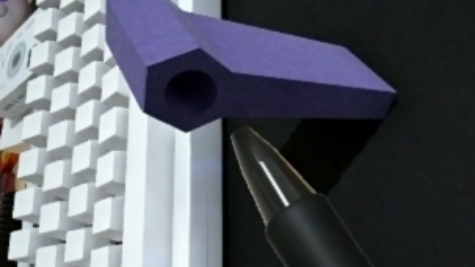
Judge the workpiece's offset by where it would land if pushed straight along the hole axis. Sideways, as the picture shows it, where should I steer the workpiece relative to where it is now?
Further left
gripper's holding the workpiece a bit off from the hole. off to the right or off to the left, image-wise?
to the right
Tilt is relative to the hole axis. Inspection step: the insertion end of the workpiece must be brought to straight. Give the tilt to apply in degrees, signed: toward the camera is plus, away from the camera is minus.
-15°
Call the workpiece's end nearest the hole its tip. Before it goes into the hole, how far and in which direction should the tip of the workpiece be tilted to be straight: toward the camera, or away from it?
15° away from the camera
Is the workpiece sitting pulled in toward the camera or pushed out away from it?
Pulled in toward the camera, 3 mm.
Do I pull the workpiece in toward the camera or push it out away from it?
Push it out away from the camera, 3 mm.
